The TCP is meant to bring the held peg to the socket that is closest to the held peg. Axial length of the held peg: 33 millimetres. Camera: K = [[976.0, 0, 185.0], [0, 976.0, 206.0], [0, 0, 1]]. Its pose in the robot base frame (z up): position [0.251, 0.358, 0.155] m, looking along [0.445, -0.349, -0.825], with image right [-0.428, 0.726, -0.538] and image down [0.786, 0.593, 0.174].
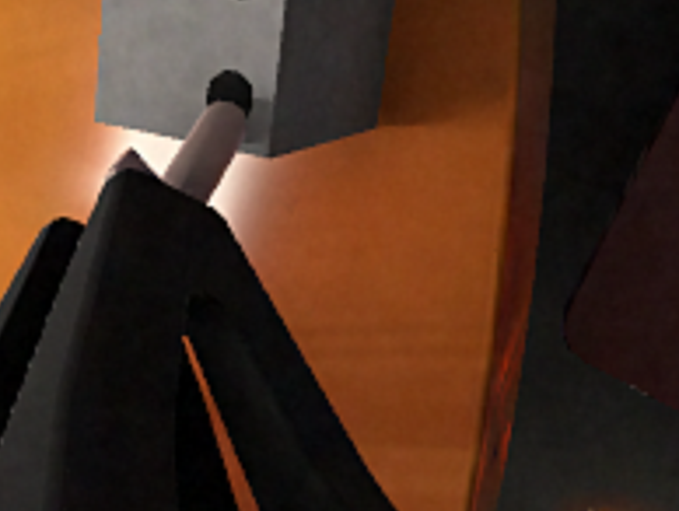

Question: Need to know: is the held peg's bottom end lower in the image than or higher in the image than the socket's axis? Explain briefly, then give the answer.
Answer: Leading end at (225, 122), socket at (229, 97)
Gap along the axis ≈ 3.1 mm
Pushed straight in, it lands at (237, 119)
Its miss has a component of 23.8 px down in the image
Scale that way ≈ 7.34 px/mm
Offset = 23.8 / 7.34 = 3.2 mm
Answer: Lower
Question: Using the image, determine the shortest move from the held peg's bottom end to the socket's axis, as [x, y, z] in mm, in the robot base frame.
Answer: [-2.0, -2.6, 0.0]
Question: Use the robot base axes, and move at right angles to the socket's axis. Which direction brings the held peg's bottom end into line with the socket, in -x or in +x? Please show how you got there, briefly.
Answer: Move down in the image ≈ -3.2 mm, along [0.73, 0.68, 0.00]
Move away from the camera ≈ 0.5 mm, along [0.68, -0.73, 0.00]
x: -3.2 × 0.73 + 0.5 × 0.68 = -2.0 mm
Answer: -x
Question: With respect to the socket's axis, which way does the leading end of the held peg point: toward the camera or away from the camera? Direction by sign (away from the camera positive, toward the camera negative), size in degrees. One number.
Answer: 9
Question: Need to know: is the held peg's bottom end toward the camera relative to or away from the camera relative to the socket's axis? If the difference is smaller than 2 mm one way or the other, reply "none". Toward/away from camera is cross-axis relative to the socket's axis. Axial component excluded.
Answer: none
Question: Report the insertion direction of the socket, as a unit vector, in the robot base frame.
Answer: [0.00, 0.00, -1.00]
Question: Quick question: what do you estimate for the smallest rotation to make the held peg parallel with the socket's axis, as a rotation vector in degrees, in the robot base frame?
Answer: [22, -11, 0]
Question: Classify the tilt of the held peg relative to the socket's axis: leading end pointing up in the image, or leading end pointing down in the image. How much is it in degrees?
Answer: Up, 22°
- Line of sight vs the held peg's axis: 31°
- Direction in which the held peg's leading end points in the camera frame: [0.30, -0.52, 0.80]
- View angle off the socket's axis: 30°
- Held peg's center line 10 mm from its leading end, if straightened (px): (185, 130)
